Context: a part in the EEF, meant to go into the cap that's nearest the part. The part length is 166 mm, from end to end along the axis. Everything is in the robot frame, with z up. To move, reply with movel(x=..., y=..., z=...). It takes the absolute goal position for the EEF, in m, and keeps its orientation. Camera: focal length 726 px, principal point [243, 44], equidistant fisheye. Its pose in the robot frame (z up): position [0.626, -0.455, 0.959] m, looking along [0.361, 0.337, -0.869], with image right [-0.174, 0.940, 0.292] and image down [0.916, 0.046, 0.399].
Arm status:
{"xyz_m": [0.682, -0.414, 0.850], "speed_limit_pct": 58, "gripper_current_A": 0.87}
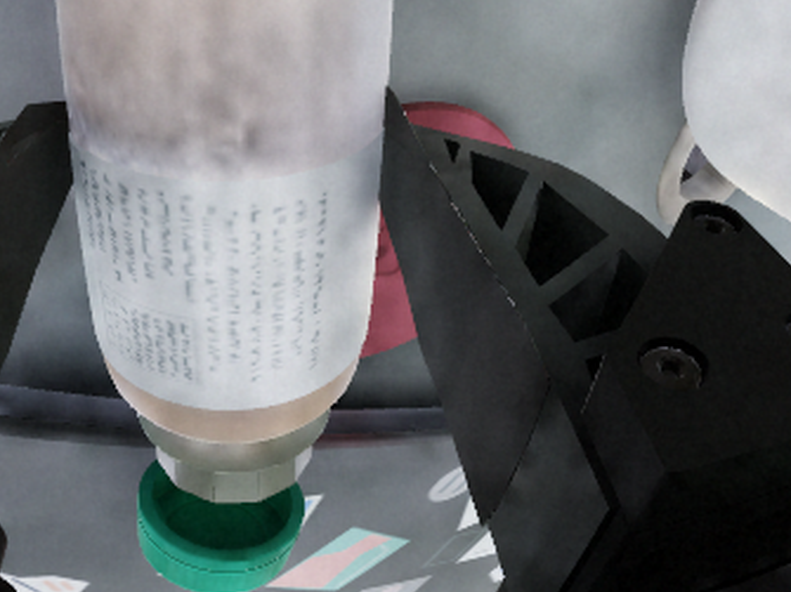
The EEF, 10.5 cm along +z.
movel(x=0.682, y=-0.414, z=0.955)
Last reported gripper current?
0.87 A
